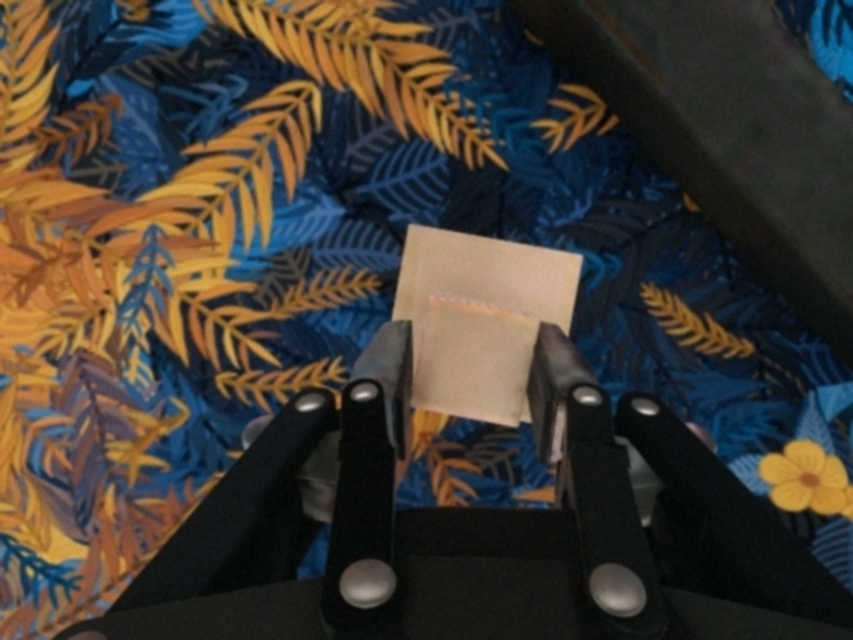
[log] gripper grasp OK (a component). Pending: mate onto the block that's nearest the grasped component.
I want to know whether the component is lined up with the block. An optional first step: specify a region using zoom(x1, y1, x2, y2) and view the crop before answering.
zoom(310, 190, 690, 570)
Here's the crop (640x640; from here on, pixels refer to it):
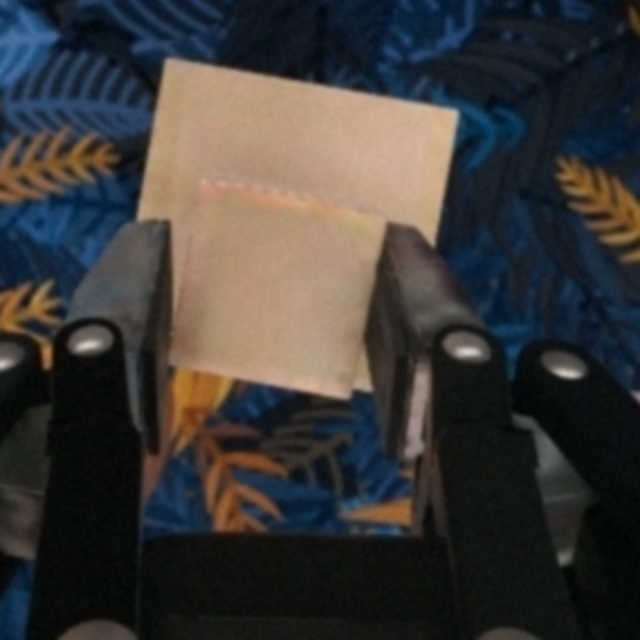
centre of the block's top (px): (286, 229)
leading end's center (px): (272, 263)
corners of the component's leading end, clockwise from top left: (208, 170), (366, 199), (335, 355), (179, 325)
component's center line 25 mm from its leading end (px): (275, 286)
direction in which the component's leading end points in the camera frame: [0.06, -0.11, 0.99]
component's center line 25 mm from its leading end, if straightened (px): (285, 275)
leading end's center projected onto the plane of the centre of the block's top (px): (265, 257)

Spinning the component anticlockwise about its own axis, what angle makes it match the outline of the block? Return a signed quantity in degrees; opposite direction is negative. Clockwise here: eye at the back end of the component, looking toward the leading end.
0

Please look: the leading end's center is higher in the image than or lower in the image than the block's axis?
lower

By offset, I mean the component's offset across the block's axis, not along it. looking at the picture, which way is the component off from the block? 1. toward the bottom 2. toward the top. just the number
1

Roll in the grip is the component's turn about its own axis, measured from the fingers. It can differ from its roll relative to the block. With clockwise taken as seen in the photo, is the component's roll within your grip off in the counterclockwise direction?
No

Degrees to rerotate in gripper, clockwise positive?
-10°

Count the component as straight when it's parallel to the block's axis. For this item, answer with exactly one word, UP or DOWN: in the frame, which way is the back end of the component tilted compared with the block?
DOWN

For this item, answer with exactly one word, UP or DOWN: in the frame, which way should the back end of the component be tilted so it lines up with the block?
UP
